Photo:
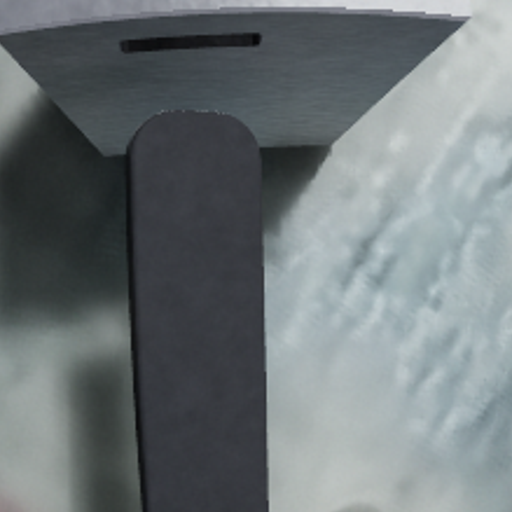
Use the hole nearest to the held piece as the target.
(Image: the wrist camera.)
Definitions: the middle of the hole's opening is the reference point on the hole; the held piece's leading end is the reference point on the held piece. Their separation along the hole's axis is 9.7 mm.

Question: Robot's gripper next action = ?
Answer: Turn the held piece 20 degrees counterclockwise, as seen from its tail end. Then guide it straight in.
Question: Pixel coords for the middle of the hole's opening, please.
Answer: [190, 42]
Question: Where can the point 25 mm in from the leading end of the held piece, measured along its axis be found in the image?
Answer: [197, 310]
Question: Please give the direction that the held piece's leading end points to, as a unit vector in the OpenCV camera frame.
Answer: [-0.02, -0.99, -0.17]
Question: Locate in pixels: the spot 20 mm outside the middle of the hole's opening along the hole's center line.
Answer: [197, 192]
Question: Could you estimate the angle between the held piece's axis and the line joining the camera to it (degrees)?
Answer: 76 degrees
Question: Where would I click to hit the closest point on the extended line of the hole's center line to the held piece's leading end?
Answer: [193, 113]
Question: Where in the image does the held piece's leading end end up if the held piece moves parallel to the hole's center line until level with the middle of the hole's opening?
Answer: [190, 41]
